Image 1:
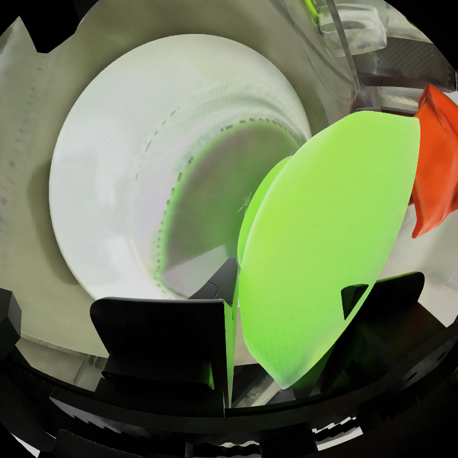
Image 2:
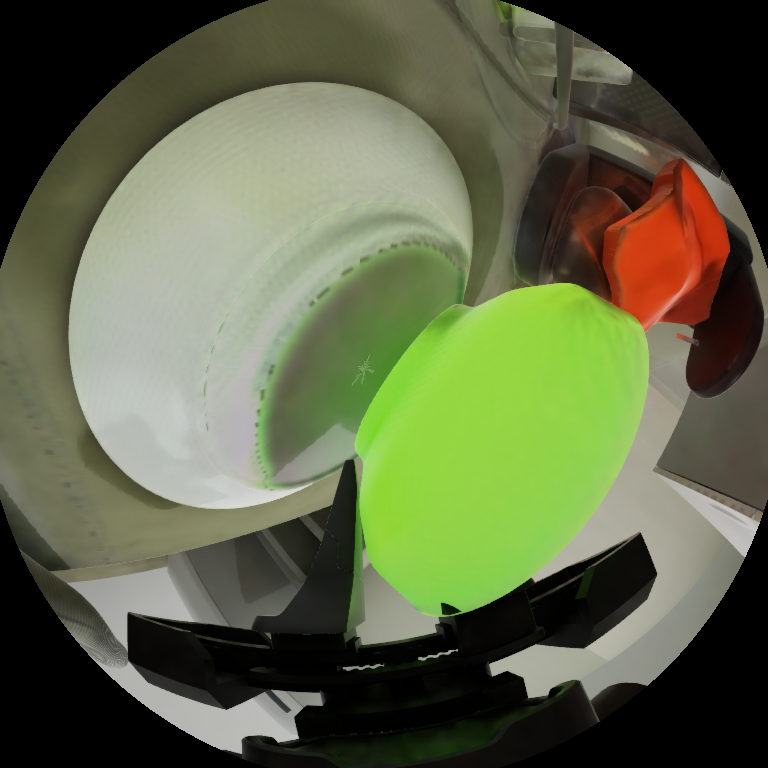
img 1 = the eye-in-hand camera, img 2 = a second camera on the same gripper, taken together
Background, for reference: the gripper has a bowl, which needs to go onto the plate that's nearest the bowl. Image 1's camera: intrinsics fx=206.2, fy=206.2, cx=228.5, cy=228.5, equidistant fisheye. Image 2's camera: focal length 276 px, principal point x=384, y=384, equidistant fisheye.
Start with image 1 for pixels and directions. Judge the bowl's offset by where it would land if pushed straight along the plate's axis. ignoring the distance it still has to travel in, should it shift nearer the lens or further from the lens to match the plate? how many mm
nearer the lens, 20.0 mm
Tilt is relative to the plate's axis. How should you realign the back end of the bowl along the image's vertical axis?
Tilt it up
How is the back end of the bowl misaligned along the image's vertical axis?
Tilted down
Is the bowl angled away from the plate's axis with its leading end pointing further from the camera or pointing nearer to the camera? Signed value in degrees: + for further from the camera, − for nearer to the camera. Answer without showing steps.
-10.1
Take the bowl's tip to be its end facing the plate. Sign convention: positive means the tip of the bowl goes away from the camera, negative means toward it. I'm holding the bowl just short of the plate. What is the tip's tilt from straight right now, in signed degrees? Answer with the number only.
-10.1
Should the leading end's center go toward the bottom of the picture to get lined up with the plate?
No
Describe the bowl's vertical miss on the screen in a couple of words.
Too far down
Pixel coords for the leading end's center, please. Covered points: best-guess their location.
x=281, y=218
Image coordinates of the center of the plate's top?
x=250, y=203
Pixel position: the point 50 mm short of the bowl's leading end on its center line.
x=350, y=253
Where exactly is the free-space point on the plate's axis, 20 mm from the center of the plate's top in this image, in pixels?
x=274, y=212
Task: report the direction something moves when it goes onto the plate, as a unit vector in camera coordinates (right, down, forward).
[-0.61, -0.33, 0.72]
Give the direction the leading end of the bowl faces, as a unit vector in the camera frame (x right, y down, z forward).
[-0.70, -0.42, 0.57]
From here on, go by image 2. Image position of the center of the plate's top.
x=368, y=371
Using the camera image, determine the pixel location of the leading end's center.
x=413, y=381
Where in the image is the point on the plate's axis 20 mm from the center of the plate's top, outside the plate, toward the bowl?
x=401, y=398
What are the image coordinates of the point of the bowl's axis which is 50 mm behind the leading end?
x=498, y=442
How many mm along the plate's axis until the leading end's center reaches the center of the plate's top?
12.3 mm
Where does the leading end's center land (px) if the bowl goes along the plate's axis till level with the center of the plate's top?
x=394, y=367
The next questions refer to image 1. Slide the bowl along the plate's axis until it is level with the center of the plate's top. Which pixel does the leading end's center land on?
x=267, y=213
